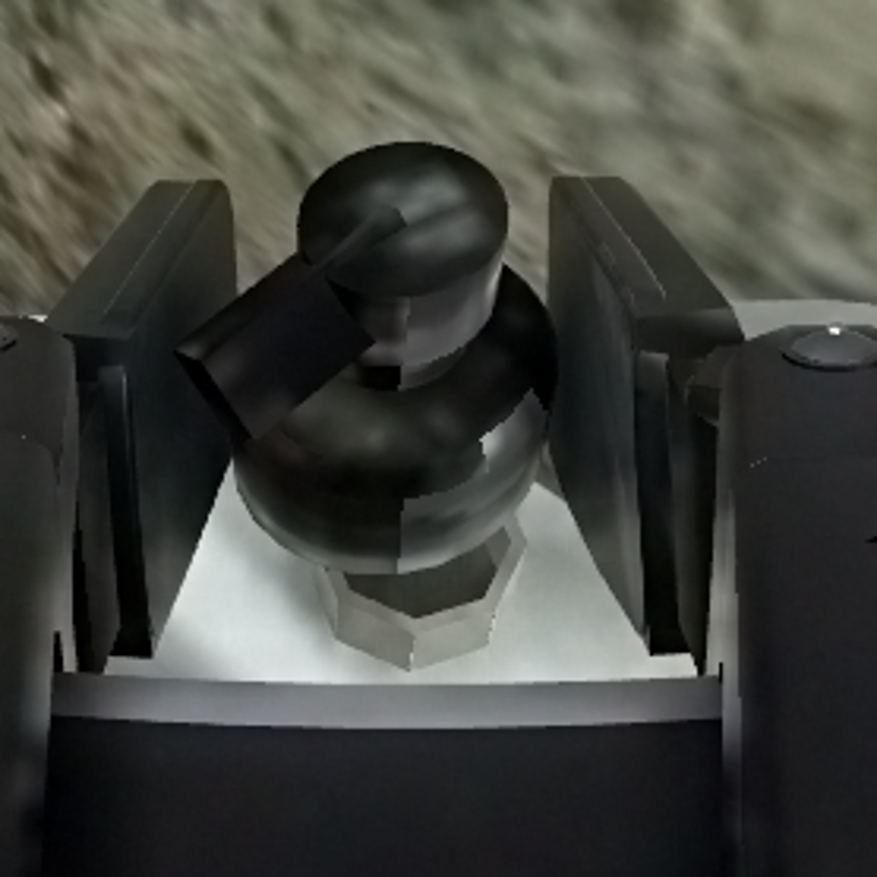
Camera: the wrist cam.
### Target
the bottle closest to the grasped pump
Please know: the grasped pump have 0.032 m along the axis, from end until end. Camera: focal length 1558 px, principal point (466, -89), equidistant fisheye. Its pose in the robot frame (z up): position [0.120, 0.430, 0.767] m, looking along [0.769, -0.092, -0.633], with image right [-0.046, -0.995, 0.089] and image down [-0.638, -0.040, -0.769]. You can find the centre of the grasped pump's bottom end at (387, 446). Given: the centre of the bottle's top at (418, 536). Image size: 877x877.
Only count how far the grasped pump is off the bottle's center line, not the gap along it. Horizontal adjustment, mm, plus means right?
3.6 mm
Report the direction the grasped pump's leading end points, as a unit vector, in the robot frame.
[0.00, -0.02, -1.00]
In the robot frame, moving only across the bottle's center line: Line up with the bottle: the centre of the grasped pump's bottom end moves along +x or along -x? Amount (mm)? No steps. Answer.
1.6 mm +x
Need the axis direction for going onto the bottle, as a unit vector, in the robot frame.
[0.00, 0.00, -1.00]
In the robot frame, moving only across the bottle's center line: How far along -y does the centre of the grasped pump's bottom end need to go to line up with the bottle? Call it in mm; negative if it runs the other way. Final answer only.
3.8
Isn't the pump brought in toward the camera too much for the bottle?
Yes
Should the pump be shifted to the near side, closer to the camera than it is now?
No
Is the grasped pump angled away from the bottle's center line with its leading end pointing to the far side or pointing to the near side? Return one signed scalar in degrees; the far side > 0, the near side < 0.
0
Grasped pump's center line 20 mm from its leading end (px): (396, 305)
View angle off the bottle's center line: 28 deg
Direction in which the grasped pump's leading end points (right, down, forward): [-0.07, 0.77, 0.64]
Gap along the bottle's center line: 19.1 mm
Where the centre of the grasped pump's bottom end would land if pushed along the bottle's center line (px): (377, 551)
